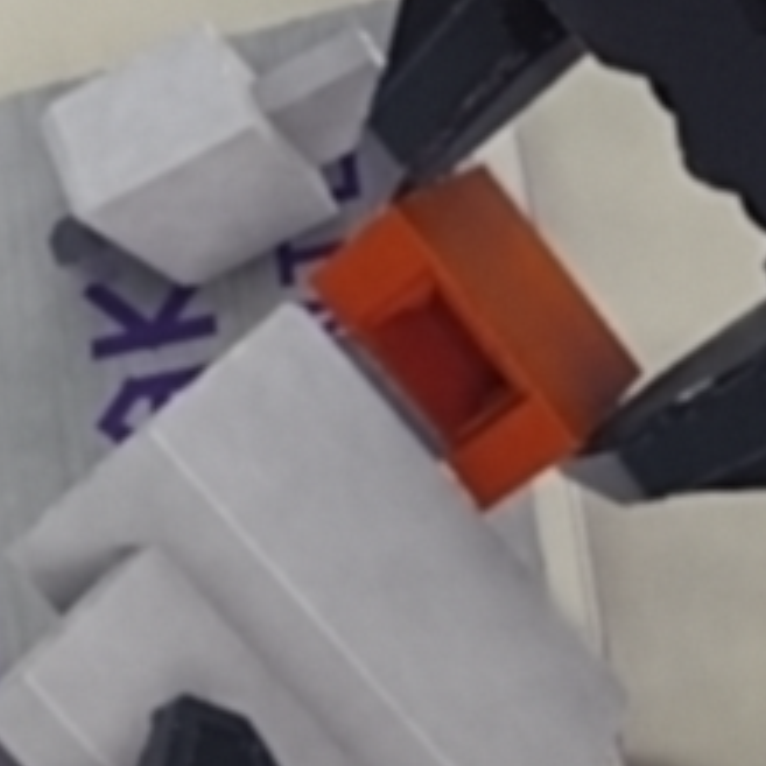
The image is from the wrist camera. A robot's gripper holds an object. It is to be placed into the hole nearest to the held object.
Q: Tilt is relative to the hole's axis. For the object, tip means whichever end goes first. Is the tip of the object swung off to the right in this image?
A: No.
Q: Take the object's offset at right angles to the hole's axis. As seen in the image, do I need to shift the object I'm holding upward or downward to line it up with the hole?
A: downward
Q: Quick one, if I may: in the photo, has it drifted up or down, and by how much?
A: Up, 2.7 mm
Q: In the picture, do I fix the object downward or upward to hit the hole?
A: Fix it downward in the picture.
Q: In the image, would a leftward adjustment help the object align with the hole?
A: Yes
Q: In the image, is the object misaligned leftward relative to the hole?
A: No
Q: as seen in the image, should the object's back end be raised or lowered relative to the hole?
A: it should be raised.
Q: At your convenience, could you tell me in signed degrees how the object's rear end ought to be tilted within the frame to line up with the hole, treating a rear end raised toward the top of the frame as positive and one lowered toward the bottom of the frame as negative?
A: +4.1°
